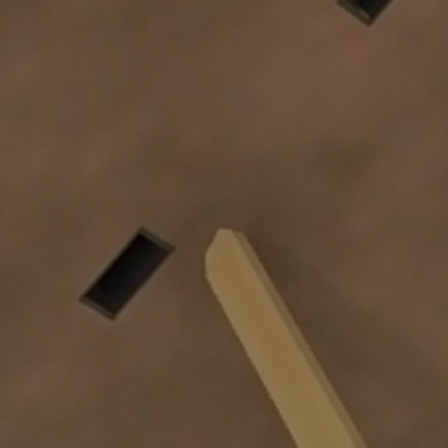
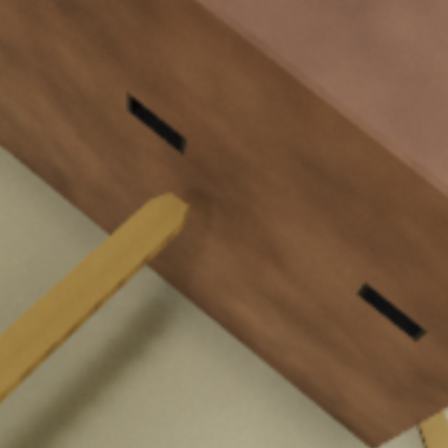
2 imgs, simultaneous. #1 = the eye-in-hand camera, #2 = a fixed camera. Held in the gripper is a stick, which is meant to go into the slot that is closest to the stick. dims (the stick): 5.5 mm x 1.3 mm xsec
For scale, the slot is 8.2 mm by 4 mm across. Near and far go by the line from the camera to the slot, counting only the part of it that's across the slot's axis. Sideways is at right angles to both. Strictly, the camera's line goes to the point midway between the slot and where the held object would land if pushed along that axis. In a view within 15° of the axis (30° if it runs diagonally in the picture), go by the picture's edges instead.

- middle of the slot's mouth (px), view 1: [127, 274]
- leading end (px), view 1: [217, 243]
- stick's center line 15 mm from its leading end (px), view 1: [269, 334]
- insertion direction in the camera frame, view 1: [-0.32, -0.40, 0.86]
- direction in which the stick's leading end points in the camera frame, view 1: [-0.32, -0.44, 0.84]
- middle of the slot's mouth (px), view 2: [156, 124]
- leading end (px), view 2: [180, 201]
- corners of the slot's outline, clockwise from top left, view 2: [131, 96], [181, 137], [180, 151], [131, 112]
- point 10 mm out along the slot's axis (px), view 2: [95, 177]
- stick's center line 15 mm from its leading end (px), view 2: [83, 290]
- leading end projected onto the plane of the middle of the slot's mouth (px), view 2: [208, 174]
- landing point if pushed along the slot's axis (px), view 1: [201, 215]

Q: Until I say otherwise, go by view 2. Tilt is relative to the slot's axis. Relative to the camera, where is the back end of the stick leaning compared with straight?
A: Away from the camera

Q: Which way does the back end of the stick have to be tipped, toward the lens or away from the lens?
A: Toward the lens

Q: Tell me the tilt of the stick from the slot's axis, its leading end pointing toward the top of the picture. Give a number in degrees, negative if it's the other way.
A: -1.0

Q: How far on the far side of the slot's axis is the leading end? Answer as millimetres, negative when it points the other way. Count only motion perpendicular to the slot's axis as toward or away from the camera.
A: -0.7

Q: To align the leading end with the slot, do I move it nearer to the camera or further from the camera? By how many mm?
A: further, 0.7 mm

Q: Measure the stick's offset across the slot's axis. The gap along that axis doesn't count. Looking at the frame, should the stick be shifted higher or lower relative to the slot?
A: Higher

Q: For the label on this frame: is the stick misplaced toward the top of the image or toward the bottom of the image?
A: Bottom

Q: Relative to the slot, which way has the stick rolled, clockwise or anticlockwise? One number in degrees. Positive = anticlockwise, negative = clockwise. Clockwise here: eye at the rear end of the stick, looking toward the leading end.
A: 17.2

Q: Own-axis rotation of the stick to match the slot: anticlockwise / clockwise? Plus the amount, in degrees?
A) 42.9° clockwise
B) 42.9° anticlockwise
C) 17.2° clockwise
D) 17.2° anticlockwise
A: C
